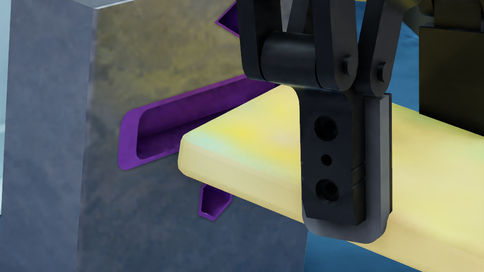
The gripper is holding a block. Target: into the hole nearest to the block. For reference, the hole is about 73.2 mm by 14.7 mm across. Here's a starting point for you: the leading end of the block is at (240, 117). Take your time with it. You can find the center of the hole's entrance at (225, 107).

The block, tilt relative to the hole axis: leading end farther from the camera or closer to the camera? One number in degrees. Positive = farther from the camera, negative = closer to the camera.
-9
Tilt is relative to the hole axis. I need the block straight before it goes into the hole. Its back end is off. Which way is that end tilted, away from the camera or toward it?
Away from the camera.
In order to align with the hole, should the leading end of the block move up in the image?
yes
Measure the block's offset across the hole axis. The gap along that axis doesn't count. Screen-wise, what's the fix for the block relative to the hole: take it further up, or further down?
Take it further up on the screen.
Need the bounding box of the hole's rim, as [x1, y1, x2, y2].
[135, 58, 306, 162]
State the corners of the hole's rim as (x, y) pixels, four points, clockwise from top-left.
(139, 111), (306, 58), (301, 103), (135, 162)
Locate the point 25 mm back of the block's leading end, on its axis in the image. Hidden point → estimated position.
(317, 146)
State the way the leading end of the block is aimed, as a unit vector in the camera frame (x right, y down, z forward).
[-0.84, -0.33, 0.42]
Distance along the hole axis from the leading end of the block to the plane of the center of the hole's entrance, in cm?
0.6 cm
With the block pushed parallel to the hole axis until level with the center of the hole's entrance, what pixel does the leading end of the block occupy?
(223, 110)
